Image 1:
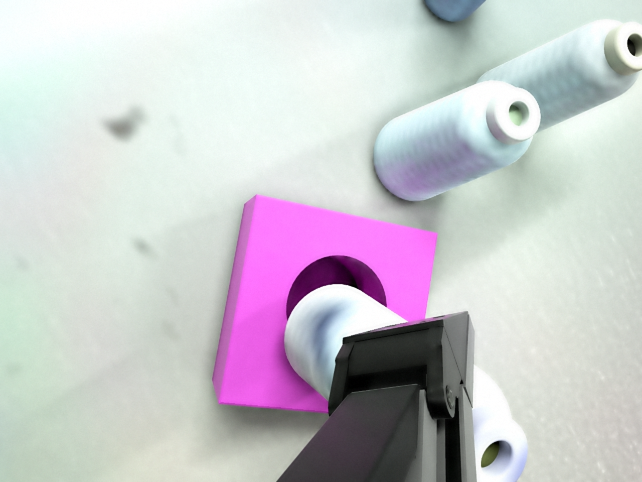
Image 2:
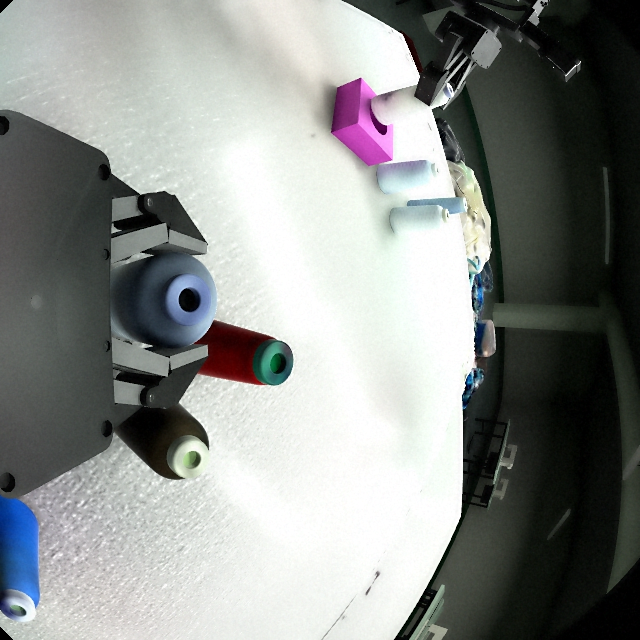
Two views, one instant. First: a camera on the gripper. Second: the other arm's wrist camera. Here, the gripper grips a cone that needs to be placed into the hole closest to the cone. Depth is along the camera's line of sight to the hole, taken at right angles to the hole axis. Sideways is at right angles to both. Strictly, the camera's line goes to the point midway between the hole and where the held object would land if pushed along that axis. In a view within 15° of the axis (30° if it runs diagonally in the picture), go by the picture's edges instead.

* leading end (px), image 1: (332, 333)
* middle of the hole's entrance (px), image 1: (338, 308)
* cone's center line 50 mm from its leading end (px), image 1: (379, 370)
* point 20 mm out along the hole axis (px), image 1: (351, 312)
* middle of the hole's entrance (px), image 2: (378, 119)
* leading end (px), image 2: (380, 110)
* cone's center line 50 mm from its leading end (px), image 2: (408, 101)
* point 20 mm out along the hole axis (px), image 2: (390, 115)
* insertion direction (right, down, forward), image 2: [-0.77, -0.05, 0.64]
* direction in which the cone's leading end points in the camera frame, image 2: [-0.68, -0.11, 0.73]
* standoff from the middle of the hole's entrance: 9.7 mm
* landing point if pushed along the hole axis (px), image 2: (374, 112)
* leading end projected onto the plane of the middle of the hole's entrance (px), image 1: (325, 330)
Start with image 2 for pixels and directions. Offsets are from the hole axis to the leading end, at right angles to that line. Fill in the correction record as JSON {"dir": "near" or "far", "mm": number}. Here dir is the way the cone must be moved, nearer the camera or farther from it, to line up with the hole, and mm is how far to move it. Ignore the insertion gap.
{"dir": "far", "mm": 4.7}
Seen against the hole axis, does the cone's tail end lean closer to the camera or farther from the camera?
closer
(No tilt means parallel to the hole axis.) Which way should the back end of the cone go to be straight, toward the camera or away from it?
Away from the camera, by 7.7°.
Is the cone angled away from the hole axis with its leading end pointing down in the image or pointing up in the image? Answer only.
down
